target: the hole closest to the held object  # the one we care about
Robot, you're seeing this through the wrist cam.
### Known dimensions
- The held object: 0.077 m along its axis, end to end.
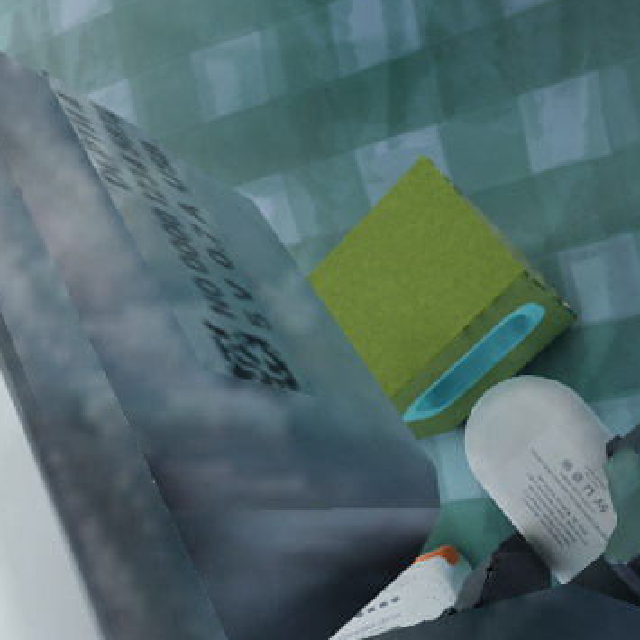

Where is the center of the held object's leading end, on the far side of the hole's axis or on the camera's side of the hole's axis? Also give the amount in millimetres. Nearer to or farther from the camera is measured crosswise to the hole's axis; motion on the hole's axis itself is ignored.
Unclear from this view: probably between 7.0 mm to the camera's side and 4.0 mm to the far side. I'd look again from closer, or from another side.

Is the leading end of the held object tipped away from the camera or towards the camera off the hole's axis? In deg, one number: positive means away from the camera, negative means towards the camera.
5

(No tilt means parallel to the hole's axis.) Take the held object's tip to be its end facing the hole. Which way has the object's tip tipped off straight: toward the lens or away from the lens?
Away from the lens, by 5°.

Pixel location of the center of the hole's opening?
(476, 364)

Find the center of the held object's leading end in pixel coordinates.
(492, 393)

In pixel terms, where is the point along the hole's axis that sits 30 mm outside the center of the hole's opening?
(540, 441)

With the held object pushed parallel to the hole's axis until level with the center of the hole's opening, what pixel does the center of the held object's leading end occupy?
(471, 367)
